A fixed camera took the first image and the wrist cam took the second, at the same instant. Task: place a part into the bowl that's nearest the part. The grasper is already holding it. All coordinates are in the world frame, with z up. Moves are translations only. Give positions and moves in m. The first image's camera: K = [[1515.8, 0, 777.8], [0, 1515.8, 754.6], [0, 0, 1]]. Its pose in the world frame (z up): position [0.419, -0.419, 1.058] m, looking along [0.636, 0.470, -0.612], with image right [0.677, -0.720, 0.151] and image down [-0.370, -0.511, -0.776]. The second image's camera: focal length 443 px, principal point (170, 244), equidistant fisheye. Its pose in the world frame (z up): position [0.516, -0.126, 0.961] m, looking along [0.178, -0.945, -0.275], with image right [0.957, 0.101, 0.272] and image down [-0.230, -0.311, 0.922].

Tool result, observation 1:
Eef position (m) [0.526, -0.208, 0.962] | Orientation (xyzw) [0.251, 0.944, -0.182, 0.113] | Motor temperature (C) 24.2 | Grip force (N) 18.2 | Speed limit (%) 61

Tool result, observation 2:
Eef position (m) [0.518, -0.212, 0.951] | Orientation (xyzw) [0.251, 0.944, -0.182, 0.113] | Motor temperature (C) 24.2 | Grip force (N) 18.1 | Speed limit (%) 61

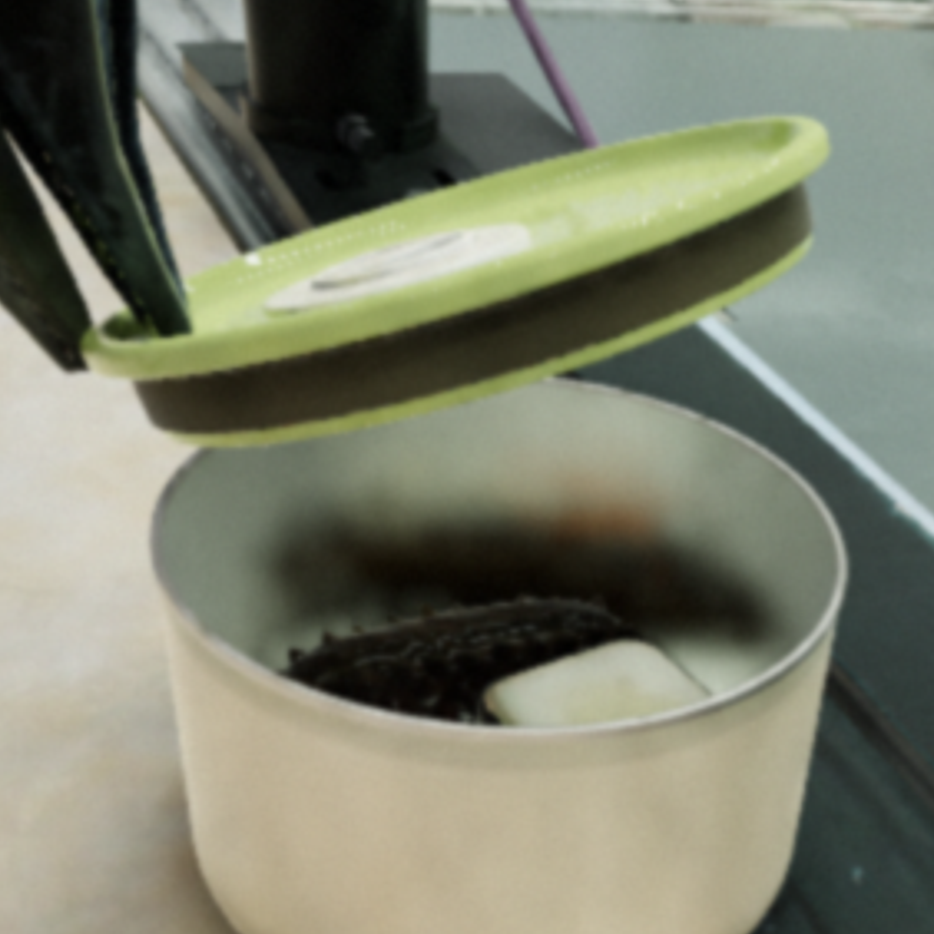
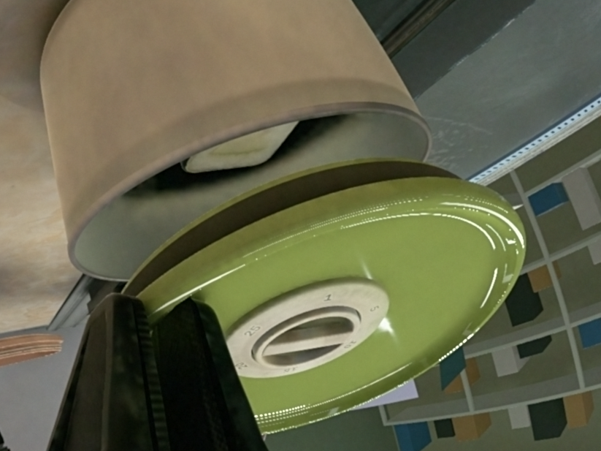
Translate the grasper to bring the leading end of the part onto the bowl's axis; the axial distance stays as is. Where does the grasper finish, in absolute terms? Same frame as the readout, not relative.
[0.517, -0.221, 0.951]

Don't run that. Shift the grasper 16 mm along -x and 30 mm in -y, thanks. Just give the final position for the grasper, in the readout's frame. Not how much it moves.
[0.502, -0.242, 0.951]
